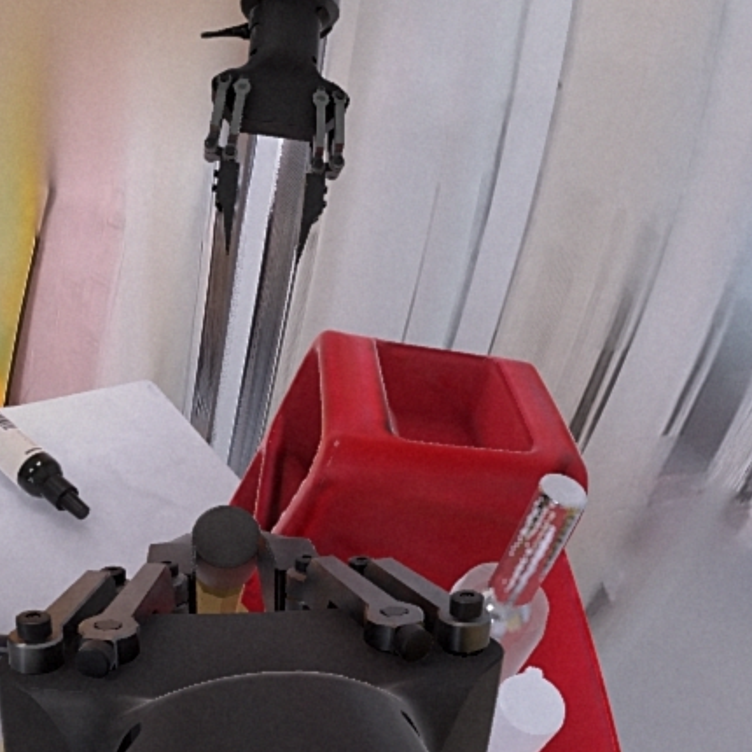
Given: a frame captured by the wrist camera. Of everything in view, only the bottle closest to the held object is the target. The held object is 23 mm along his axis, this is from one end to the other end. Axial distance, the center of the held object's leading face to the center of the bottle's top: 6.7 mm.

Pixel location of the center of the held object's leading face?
[224, 560]

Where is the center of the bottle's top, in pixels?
[220, 579]

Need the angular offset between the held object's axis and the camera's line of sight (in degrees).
20.4 degrees

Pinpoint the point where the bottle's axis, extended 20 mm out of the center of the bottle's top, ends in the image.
[228, 539]

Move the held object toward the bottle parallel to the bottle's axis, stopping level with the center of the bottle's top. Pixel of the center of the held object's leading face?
[221, 573]

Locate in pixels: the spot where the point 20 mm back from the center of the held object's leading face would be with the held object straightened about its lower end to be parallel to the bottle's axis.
[233, 518]

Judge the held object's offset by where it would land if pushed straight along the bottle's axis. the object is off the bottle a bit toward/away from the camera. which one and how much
away, 2.8 mm

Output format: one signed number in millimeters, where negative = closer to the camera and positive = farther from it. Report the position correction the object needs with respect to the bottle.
-2.8

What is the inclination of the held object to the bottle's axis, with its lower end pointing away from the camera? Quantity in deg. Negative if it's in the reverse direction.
+23.7

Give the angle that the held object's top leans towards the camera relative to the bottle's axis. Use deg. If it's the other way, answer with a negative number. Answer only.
+23.7
